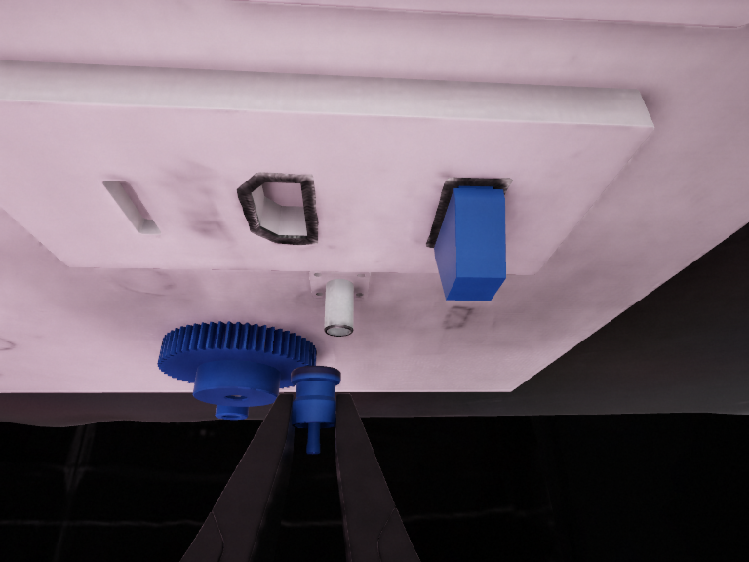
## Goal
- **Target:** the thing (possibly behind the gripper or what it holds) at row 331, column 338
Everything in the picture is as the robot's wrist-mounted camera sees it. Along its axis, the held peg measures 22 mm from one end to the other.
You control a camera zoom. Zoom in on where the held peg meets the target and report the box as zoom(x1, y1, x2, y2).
zoom(190, 300, 410, 520)
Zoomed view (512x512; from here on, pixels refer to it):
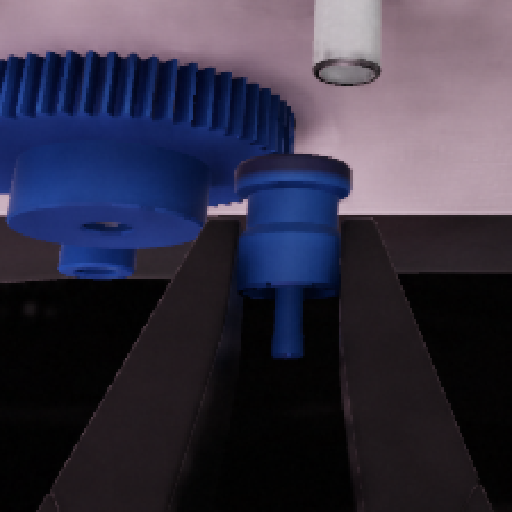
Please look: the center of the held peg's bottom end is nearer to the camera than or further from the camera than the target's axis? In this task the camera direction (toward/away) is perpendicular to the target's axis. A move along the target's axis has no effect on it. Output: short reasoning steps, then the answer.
Leading end at (294, 167), target at (346, 74)
Gap along the axis ≈ 9.2 mm
Pushed straight on, it lands at (297, 97)
Its miss has a component of 23.7 px further from the camera
Scale that way ≈ 2.81 px/mm
Offset = 23.7 / 2.81 = 8.4 mm
Final answer: Further
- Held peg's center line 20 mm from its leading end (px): (287, 337)
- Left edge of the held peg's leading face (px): (235, 166)
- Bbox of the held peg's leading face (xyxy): [235, 152, 352, 180]
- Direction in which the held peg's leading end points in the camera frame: [-0.02, -0.90, 0.43]
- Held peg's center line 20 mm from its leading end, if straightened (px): (286, 337)
